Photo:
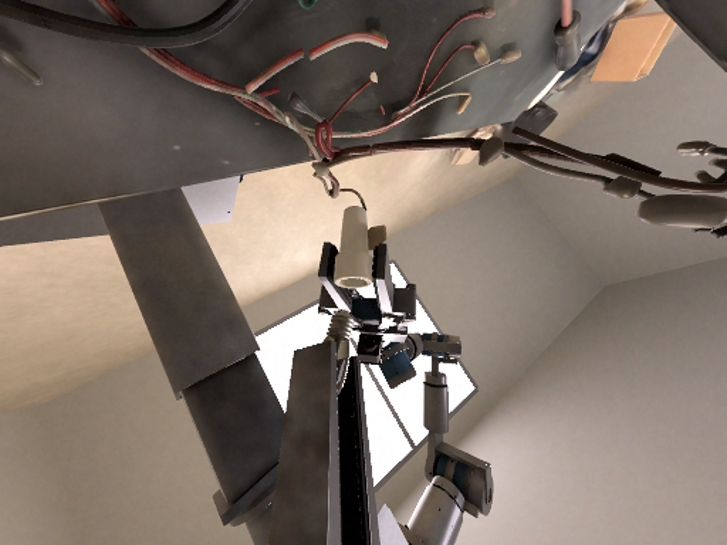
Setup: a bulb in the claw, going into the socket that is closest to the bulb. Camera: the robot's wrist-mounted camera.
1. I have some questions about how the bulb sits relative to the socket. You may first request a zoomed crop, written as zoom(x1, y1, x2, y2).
zoom(270, 230, 420, 380)
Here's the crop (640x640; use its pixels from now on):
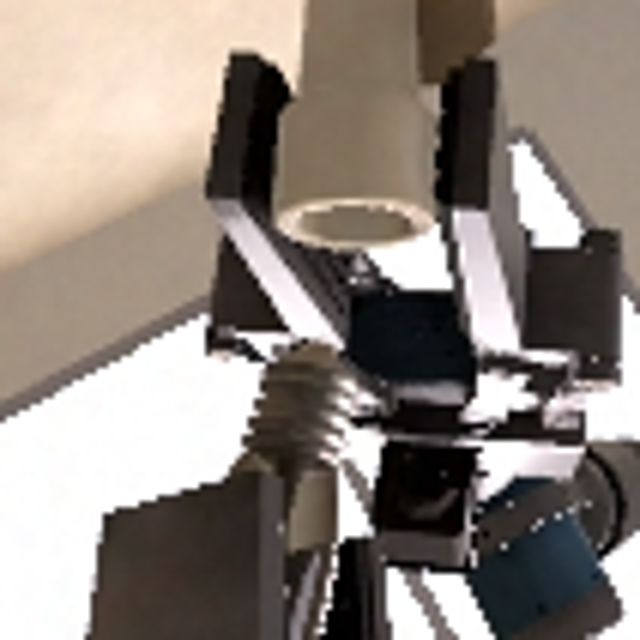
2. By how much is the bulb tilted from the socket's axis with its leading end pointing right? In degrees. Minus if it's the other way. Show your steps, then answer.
Leading end at (321,345)
10 mm back along its center line: (302,416)
If it were straight, that would be at (318,420)
The difference has a component of 16.2 px left
At about 7.63 px/mm, that's 16.2 / 7.63 = 2.1 mm
Its back end leans asin(2.1 / 10) = 12° that way, so its leading end points right
Answer: 12
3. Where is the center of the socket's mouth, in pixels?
(355,226)
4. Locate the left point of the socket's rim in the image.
(296,224)
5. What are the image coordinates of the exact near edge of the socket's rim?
(356,206)
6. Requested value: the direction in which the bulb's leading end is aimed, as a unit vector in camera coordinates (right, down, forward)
[0.21, -0.85, 0.49]
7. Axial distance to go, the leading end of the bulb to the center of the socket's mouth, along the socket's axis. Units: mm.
13.6 mm
